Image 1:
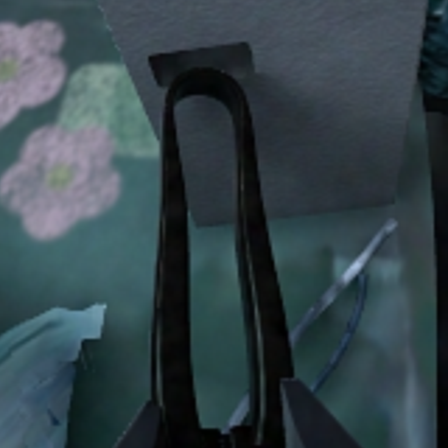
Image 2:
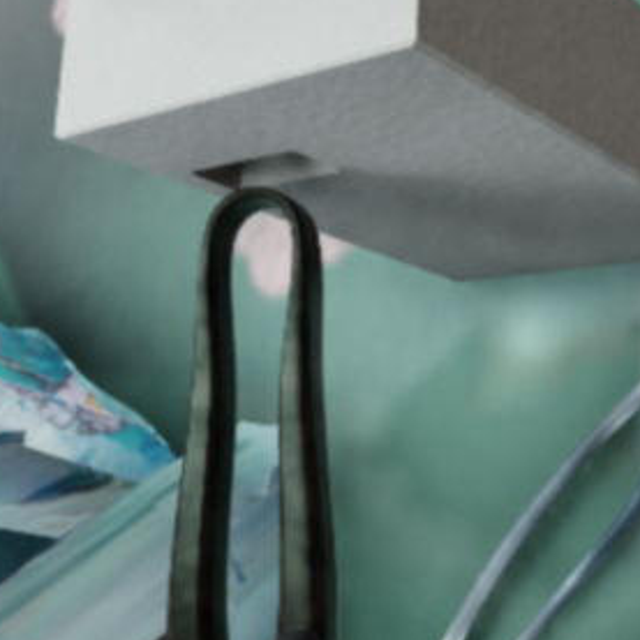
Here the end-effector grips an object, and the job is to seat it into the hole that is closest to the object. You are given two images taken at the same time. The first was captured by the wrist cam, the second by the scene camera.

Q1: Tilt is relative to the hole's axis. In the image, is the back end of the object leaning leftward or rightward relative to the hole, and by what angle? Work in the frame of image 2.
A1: Rightward, 2°
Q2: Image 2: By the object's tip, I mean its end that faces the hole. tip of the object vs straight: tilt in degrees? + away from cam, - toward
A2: -2°
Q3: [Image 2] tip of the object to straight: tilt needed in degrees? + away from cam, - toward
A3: +2°
